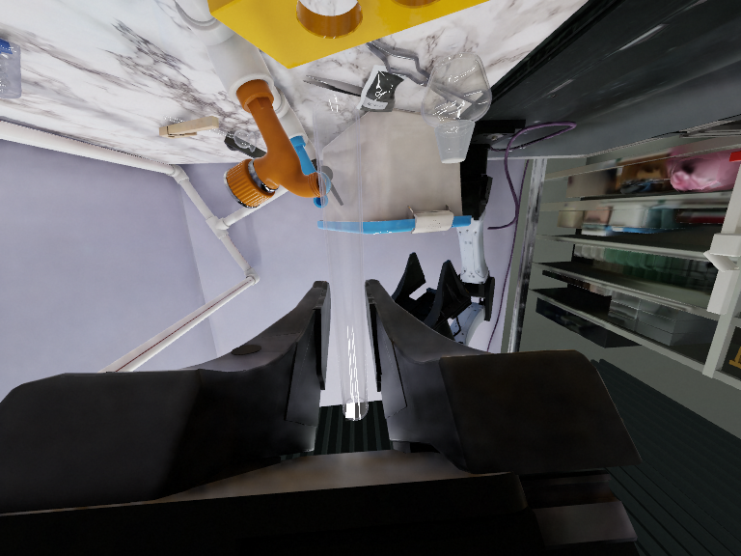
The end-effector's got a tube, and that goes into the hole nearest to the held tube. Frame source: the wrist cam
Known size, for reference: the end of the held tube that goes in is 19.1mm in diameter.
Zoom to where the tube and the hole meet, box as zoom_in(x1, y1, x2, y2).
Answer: zoom_in(190, 0, 520, 330)
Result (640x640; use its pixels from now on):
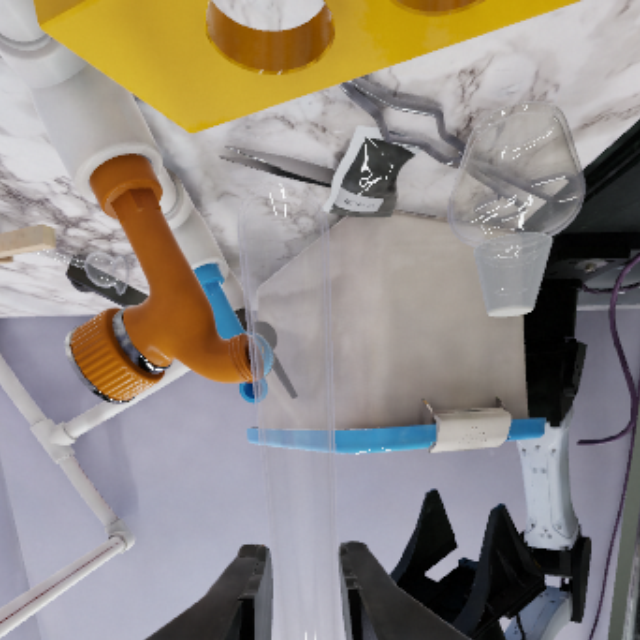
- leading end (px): (279, 177)
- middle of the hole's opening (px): (270, 31)
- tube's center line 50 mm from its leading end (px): (295, 418)
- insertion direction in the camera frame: [-0.04, -0.97, -0.24]
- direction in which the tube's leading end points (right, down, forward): [-0.01, -0.88, -0.48]
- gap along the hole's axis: 18 mm
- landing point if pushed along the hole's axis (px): (272, 70)
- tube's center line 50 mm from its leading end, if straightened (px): (296, 426)
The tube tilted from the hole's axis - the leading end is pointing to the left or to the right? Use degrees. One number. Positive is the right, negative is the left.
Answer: 0
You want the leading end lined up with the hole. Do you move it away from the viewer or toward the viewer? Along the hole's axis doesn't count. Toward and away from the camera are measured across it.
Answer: toward
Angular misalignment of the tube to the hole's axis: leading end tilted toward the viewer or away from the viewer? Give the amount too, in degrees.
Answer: toward, 15°
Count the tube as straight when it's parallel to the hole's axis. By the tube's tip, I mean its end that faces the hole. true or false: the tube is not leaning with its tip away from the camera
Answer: true
